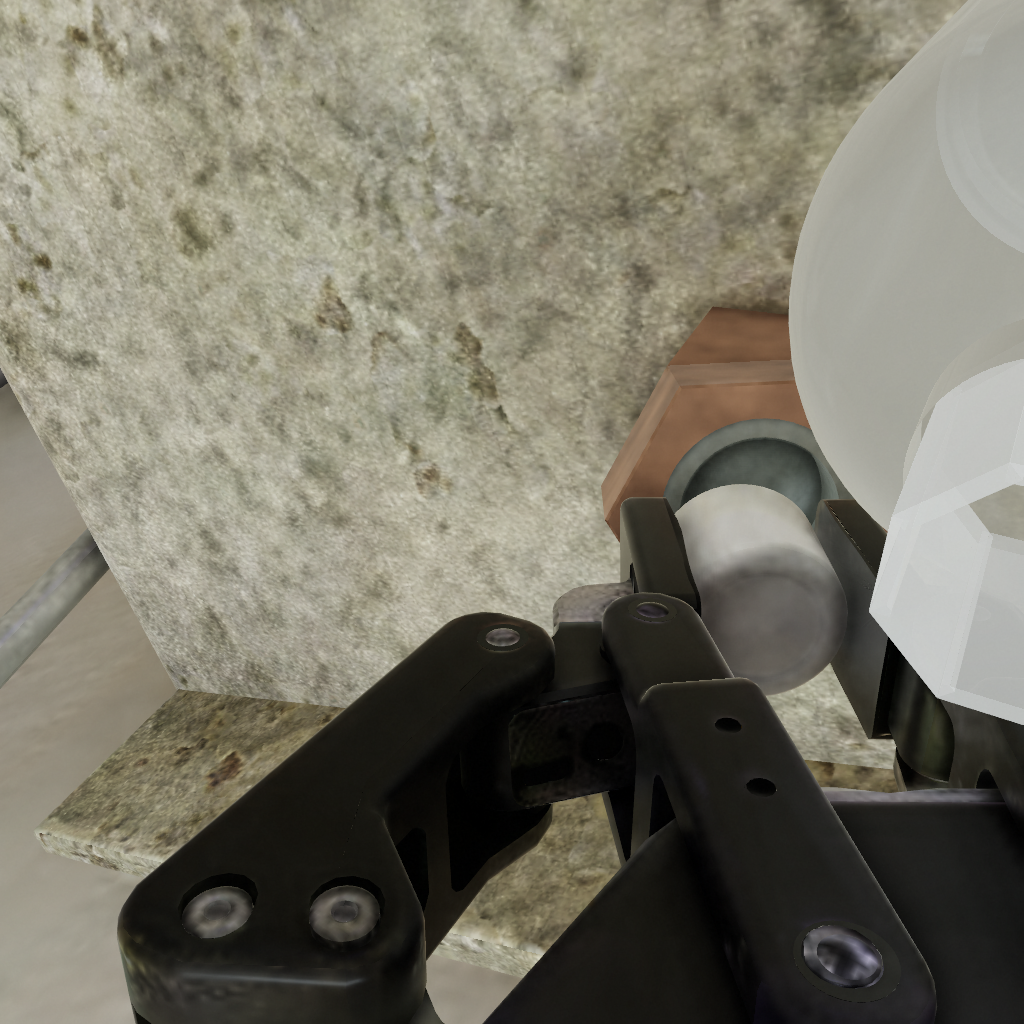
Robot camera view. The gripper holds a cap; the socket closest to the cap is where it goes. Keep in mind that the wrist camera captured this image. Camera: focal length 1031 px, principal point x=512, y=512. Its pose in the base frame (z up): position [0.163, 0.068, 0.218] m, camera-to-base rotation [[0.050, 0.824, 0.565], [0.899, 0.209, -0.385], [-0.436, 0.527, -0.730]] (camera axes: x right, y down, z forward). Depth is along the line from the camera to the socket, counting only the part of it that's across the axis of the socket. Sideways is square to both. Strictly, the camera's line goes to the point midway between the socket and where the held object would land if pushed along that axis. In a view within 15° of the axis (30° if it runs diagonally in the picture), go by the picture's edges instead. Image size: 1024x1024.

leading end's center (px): x=735, y=556
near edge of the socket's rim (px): x=722, y=447
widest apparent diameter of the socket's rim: 162 px
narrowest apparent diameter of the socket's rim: 149 px
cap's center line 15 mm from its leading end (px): x=750, y=598
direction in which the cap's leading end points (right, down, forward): [0.04, -0.39, 0.92]
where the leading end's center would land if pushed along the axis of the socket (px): x=716, y=516
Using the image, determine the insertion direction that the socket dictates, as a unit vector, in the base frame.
[0.31, -0.38, -0.87]
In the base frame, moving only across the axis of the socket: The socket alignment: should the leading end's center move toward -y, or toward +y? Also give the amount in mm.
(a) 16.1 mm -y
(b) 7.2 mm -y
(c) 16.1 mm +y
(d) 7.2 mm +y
d
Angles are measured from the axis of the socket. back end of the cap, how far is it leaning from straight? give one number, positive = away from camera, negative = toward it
+6°
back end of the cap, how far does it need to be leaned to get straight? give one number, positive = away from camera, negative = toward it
-6°
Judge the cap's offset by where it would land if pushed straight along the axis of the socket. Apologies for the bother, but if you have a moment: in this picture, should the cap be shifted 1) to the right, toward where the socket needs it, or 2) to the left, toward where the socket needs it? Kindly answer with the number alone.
1
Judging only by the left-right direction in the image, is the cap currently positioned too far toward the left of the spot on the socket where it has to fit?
Yes
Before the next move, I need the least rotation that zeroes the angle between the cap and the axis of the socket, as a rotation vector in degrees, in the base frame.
[0, -6, 3]
